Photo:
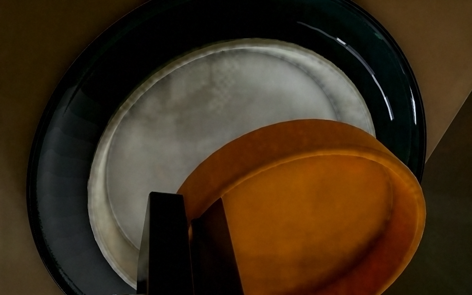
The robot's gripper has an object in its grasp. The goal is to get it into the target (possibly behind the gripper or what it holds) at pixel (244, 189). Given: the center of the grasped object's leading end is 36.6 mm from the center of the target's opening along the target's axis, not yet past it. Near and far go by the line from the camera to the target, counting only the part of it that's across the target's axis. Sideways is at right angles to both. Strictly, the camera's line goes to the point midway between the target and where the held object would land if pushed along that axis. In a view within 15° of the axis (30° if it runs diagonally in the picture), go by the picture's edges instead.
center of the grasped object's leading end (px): (284, 222)
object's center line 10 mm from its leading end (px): (298, 252)
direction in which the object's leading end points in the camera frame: [-0.23, -0.56, 0.80]
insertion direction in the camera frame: [-0.28, -0.38, 0.88]
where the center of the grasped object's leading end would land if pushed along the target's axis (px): (240, 159)
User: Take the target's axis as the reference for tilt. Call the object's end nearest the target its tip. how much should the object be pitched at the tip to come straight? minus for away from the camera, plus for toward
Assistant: -8.3°
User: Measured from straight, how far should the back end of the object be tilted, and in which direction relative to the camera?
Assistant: 8.3°, toward the camera
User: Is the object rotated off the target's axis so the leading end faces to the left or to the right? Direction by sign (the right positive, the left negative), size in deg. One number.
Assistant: 7.7
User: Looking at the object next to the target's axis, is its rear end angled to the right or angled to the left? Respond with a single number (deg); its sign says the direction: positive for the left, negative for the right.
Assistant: 7.7
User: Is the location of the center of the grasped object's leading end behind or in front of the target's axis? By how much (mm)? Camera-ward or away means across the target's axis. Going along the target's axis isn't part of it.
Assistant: 10 mm in front
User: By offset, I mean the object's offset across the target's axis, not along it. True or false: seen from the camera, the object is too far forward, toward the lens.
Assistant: True
